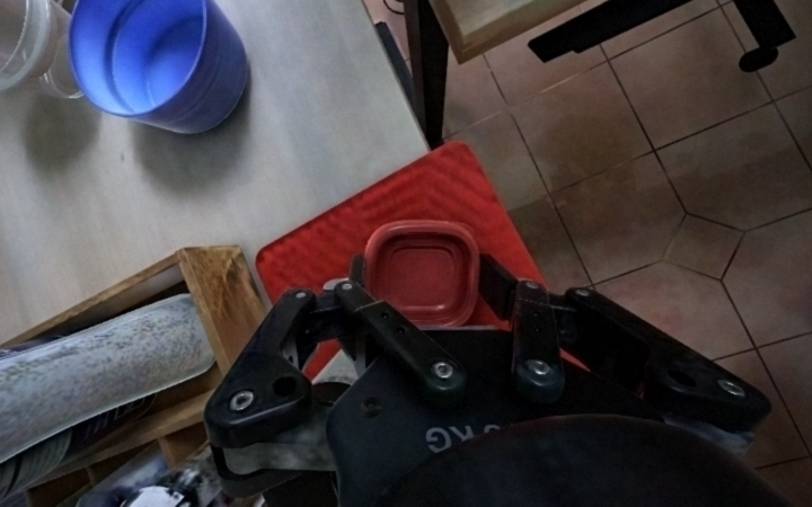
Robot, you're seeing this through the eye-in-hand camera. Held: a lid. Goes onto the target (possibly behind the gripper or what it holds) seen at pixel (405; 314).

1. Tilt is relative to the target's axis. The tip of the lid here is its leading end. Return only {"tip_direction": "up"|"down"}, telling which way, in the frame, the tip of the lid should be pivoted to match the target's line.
{"tip_direction": "down"}

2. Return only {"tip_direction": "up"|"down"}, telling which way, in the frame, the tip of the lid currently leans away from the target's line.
{"tip_direction": "up"}

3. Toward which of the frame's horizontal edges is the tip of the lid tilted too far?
Toward the top edge

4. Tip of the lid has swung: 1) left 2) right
1

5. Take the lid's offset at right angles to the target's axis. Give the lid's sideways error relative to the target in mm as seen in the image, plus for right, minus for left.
+11.9 mm

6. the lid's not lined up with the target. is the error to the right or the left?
to the right

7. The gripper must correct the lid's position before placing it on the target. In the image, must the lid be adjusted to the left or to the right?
To the left

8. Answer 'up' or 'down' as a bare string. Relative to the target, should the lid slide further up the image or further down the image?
down
